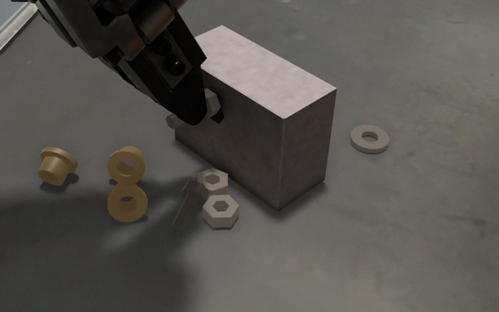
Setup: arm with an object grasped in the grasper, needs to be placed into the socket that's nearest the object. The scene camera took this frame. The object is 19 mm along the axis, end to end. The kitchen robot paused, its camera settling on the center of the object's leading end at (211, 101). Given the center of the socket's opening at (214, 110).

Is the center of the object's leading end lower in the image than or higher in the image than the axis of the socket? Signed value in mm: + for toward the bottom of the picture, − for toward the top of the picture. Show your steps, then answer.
Leading end at (211, 101), socket at (214, 110)
Gap along the axis ≈ 1.2 mm
Pushed straight in, it lands at (214, 99)
Its miss has a component of 9.3 px toward the top of the picture
Scale that way ≈ 2.78 px/mm
Offset = 9.3 / 2.78 = 3.3 mm
Final answer: -3.3
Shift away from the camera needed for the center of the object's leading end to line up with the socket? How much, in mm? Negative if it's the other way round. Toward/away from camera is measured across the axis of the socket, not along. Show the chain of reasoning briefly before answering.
Leading end at (211, 101), socket at (214, 110)
Gap along the axis ≈ 1.2 mm
Pushed straight in, it lands at (214, 99)
Its miss has a component of 4.8 px nearer to the camera
Scale that way ≈ 1.5 px/mm
Offset = 4.8 / 1.5 = 3.2 mm
Final answer: 3.2
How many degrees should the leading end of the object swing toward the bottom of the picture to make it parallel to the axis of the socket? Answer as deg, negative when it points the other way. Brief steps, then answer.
Leading end at (211, 101)
10 mm back along its center line: (190, 112)
If it were straight, that would be at (190, 112)
The difference has a component of 0.1 px toward the top of the picture
At about 2.87 px/mm, that's 0.1 / 2.87 = 0.0 mm
Its rear end leans asin(0.0 / 10) = 0° that way
Final answer: 0
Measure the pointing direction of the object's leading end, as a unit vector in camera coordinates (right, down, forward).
[0.72, -0.43, 0.55]
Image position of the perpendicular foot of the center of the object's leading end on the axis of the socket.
(211, 111)
